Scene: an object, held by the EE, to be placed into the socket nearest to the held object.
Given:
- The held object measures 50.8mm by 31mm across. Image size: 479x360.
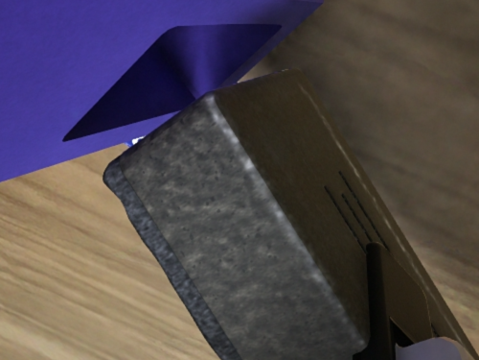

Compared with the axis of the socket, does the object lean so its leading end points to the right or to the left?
Right
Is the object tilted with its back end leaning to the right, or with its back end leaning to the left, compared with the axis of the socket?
Left
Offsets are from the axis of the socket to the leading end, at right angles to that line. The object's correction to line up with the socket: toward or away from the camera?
Toward
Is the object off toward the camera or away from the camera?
away from the camera
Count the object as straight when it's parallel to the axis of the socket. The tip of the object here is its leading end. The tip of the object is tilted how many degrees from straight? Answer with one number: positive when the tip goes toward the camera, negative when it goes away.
+4°
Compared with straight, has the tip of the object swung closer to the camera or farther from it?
closer
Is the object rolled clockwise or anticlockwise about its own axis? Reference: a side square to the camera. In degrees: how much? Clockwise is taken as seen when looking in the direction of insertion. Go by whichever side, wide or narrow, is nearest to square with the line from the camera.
28° anticlockwise
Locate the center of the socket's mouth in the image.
(188,75)
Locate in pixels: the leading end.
(210,109)
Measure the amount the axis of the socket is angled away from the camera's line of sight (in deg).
75
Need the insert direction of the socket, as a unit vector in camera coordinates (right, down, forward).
[-0.61, -0.79, 0.03]
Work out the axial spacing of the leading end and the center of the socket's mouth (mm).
7.6
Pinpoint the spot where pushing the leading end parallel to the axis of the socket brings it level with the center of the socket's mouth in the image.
(189,81)
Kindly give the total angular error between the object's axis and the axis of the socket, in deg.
7
